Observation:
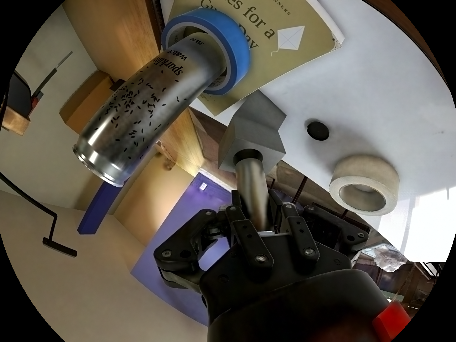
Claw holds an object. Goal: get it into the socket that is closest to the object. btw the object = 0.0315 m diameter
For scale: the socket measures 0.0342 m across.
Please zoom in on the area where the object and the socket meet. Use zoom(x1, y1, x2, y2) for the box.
zoom(180, 120, 310, 250)
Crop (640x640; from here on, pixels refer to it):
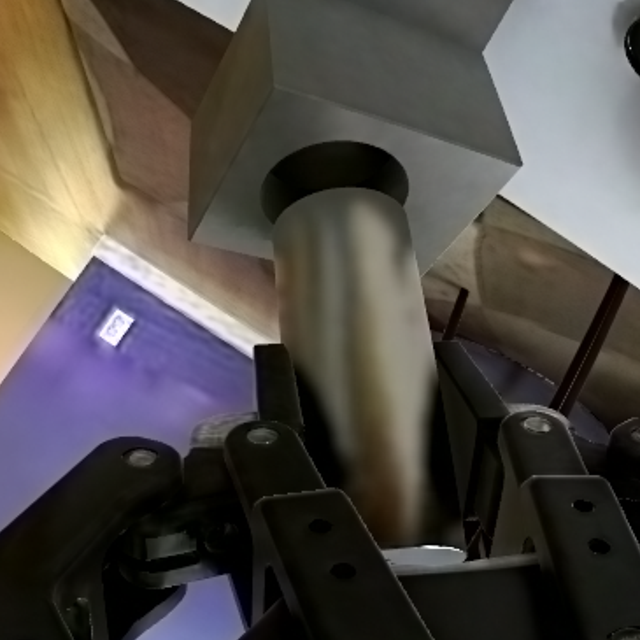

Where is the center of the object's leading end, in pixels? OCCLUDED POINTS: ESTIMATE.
(340, 231)

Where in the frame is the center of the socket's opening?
(334, 194)

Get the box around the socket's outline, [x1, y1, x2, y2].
[260, 140, 408, 241]

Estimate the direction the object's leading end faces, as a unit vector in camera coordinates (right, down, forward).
[-0.04, -0.81, 0.58]

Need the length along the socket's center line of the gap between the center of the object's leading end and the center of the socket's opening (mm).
5.0 mm

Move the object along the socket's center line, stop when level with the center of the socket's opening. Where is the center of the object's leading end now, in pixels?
(338, 215)

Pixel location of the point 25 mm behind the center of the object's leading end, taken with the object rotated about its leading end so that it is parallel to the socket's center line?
(351, 322)

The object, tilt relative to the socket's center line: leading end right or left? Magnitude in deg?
Left, 0.7 degrees

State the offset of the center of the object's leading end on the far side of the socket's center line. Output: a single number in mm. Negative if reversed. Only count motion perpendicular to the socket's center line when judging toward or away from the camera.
7.2

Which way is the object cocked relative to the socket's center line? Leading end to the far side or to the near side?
Near side

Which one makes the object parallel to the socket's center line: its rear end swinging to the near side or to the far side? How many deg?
Near side, 2.9 degrees
